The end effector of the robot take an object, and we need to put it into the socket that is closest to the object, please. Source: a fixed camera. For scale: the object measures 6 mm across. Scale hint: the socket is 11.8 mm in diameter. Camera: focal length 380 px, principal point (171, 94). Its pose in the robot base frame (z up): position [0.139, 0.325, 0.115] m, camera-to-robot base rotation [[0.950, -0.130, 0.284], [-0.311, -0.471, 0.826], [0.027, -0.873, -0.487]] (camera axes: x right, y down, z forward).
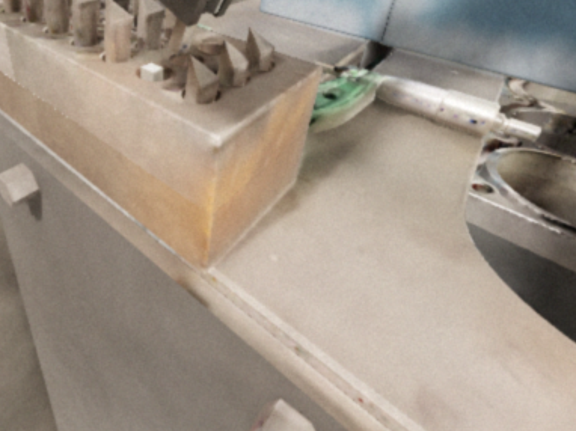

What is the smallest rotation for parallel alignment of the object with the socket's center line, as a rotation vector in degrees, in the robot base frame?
[-14, -9, 0]

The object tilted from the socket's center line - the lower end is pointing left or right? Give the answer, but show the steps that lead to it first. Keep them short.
Lower end at (178, 50)
10 mm back along its center line: (186, 27)
If it were straight, that would be at (179, 24)
The difference has a component of 6.7 px right
At about 2.8 px/mm, that's 6.7 / 2.8 = 2.4 mm
Its tail end leans asin(2.4 / 10) = 14° that way, so its lower end points left
Final answer: Left

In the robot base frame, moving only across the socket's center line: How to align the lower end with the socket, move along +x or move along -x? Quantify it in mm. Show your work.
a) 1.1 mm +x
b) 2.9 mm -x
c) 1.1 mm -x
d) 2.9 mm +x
Move right ≈ 3.1 mm, along [0.94, -0.35, 0.00]
Move farther from the camera ≈ 0.1 mm, along [0.35, 0.94, 0.00]
x: 3.1 × 0.94 + 0.1 × 0.35 = 2.9 mm
Final answer: d

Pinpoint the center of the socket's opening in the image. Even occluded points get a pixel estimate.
(186, 59)

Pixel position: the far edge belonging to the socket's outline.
(186, 53)

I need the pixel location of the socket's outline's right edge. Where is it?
(202, 60)

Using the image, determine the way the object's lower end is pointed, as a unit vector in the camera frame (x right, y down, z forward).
[-0.26, 0.74, 0.62]

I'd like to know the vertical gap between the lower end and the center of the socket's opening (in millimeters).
3.6

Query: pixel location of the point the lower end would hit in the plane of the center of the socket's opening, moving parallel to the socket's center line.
(178, 59)

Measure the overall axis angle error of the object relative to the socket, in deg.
17
